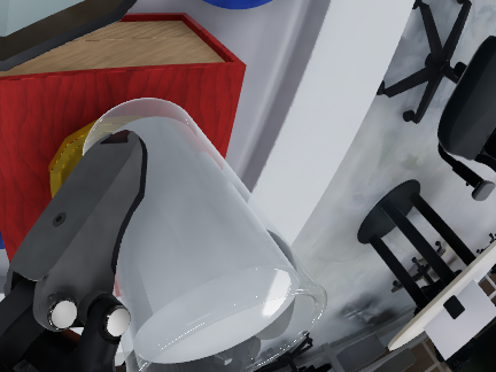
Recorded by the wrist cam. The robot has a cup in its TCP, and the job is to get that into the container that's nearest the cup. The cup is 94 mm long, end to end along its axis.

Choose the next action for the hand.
Move the cup 14 mm to the left and 19 mm away from the viewer. Then push it straight in.
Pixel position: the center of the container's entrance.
(118, 179)
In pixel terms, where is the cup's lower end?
(139, 146)
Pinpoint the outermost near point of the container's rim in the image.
(99, 135)
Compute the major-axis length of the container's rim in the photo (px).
119 px
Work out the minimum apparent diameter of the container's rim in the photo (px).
86 px
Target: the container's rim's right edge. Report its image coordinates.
(174, 157)
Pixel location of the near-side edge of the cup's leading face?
(123, 100)
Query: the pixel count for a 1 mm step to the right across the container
2.2
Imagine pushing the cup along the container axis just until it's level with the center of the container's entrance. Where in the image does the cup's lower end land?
(135, 138)
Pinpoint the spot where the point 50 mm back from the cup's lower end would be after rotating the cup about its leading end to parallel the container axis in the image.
(180, 237)
